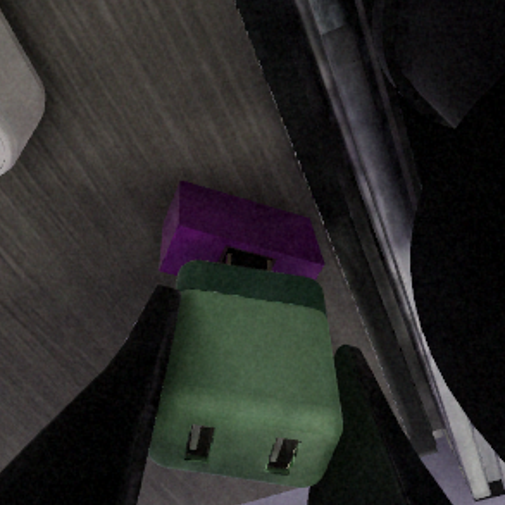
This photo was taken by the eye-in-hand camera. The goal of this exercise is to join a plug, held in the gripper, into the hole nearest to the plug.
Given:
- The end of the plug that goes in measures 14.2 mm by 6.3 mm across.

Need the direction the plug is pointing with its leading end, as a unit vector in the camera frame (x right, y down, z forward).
[0.06, -0.48, 0.87]

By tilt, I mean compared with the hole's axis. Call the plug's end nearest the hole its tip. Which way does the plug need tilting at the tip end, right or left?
Left

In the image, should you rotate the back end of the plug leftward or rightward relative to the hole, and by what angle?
Rightward, 7°

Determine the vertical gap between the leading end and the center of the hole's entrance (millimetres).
6.8

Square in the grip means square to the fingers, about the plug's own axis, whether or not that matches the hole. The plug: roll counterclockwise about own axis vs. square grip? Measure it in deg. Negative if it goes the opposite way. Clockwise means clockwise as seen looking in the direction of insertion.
+12

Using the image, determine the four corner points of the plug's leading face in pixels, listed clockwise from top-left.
[227, 251], [271, 258], [267, 273], [224, 266]

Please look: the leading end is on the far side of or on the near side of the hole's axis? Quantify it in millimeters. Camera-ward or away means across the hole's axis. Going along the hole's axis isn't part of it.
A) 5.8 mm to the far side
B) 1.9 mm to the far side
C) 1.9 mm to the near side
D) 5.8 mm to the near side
D

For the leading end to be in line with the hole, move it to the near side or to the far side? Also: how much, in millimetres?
5.8 mm to the far side

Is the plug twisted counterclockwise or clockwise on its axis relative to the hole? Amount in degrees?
12° counterclockwise

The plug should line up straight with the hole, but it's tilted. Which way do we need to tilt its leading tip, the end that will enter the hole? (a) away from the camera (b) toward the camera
b

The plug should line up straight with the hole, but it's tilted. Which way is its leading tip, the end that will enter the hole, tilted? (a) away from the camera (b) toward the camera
a

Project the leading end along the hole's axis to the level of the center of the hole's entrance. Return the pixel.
[245, 249]

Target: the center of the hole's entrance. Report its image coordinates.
[246, 262]

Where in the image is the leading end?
[247, 262]

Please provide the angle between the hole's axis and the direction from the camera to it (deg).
41

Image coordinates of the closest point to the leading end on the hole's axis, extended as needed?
[248, 276]
